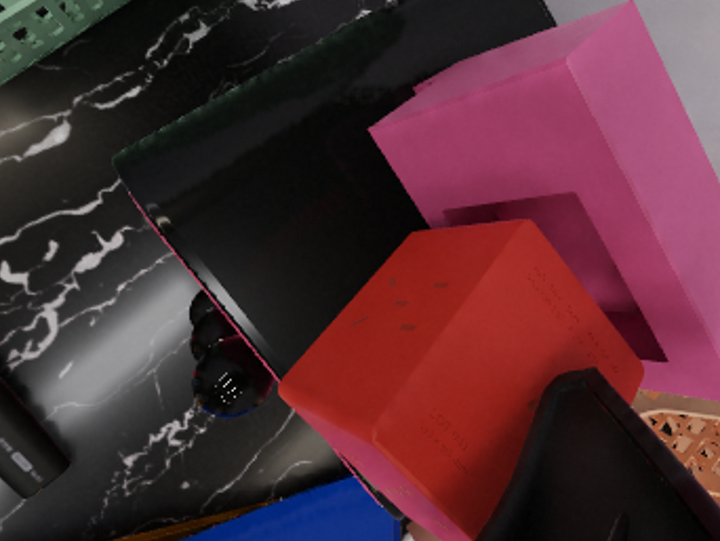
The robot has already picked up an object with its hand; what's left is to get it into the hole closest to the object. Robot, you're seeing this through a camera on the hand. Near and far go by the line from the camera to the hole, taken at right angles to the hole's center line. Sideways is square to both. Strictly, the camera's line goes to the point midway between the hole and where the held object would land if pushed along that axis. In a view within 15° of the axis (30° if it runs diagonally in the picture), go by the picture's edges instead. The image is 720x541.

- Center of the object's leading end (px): (522, 292)
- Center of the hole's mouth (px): (547, 280)
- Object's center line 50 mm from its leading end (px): (420, 447)
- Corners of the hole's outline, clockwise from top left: (441, 210), (575, 191), (670, 363), (526, 345)
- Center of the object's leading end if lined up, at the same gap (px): (532, 300)
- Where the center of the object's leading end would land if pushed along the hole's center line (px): (537, 273)

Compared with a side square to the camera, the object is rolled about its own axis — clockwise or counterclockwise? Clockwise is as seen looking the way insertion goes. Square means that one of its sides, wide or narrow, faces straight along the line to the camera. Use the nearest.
Clockwise

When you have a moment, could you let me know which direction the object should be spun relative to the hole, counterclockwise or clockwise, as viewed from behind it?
Clockwise

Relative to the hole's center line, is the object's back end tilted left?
No

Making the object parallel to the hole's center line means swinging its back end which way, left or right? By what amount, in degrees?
Left, 3 deg

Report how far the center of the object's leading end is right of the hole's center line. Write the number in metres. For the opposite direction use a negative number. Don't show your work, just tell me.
-0.0039

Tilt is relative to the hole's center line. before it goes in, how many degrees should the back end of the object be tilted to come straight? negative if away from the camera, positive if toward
+7°
